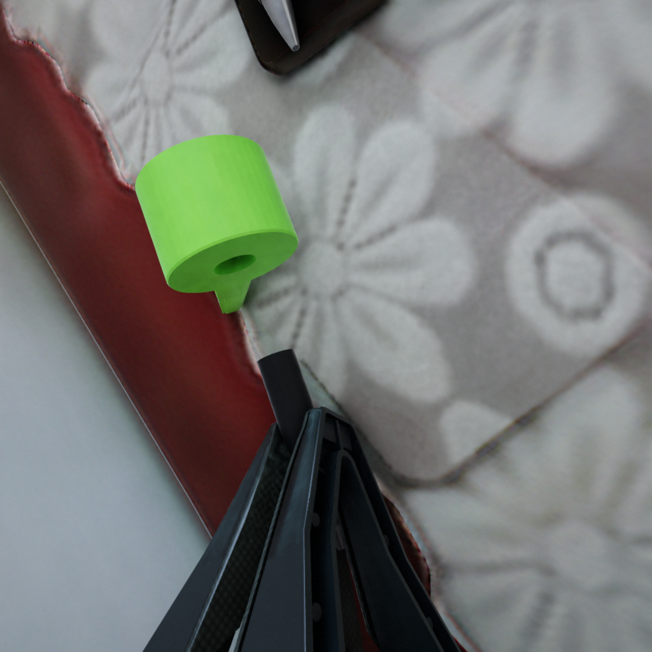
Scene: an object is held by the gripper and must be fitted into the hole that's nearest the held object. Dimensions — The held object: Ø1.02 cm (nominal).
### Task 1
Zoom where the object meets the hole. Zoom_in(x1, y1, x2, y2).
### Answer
zoom_in(120, 200, 390, 470)
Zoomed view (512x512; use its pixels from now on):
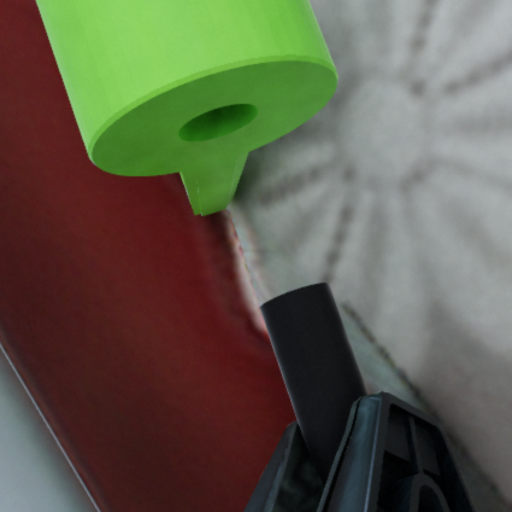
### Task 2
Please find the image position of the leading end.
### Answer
(294, 296)
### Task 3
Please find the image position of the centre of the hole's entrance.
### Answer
(218, 123)
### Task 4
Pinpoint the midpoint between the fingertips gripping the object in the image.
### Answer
(354, 436)
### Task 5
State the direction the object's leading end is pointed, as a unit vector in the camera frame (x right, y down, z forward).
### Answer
[-0.34, -0.92, 0.18]
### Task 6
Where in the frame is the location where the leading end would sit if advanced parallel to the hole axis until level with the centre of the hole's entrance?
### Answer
(236, 138)
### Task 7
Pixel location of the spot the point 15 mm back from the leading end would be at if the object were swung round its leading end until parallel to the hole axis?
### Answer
(332, 398)
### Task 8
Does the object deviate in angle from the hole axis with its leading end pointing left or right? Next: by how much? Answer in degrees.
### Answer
Right, 1 degree
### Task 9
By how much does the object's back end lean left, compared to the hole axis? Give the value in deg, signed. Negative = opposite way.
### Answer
+1
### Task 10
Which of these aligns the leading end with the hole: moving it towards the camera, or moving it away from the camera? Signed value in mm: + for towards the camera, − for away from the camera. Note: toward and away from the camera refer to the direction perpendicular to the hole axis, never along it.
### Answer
+8.9
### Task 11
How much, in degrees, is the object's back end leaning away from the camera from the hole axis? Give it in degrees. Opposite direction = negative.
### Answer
-1
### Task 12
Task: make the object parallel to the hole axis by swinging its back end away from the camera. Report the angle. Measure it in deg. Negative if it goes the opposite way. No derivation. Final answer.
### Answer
+1
